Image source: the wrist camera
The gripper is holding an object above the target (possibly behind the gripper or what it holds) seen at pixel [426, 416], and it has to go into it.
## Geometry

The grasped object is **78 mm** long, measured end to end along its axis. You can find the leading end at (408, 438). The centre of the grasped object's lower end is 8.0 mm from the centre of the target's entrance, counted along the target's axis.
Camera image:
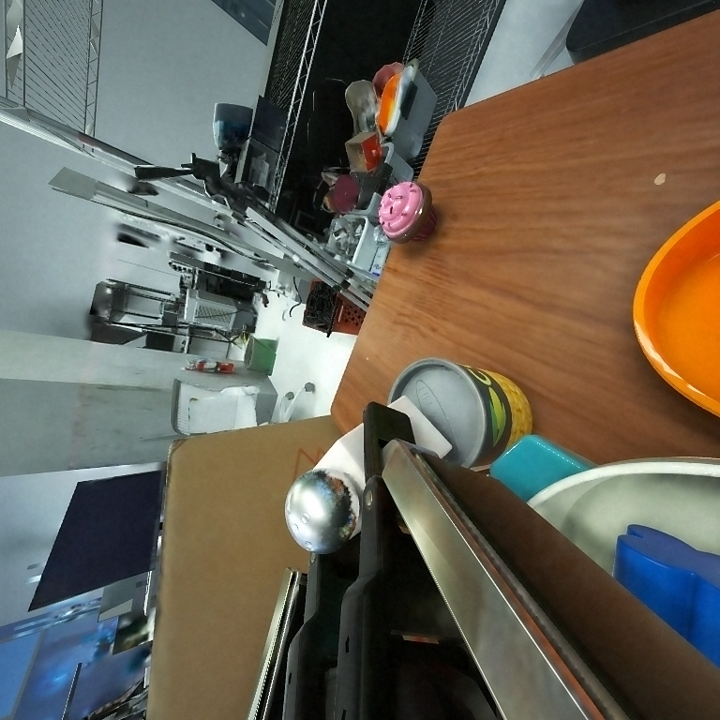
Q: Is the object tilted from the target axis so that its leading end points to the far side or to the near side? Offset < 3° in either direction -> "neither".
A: far side

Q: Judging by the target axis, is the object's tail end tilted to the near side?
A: yes

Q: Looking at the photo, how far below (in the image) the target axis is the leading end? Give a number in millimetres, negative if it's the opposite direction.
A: 11.3

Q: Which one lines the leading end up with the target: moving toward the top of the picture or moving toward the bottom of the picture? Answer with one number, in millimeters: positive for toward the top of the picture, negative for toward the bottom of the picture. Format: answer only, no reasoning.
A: 11.3

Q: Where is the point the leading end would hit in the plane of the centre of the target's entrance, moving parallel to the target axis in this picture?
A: (417, 437)

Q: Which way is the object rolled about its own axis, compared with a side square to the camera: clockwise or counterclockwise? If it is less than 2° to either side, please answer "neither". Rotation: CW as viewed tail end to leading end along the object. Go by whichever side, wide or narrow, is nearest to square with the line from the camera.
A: counterclockwise

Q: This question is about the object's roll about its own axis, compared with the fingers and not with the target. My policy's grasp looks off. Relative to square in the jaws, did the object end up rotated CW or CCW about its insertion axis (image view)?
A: CW

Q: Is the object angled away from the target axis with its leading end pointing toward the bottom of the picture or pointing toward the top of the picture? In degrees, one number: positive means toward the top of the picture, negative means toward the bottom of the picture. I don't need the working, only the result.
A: 18

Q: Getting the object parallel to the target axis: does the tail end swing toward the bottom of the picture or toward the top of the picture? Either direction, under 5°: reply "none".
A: up

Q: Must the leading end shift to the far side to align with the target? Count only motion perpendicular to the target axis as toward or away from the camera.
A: no

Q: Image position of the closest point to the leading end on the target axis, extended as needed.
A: (416, 416)

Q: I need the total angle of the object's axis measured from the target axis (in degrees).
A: 22°
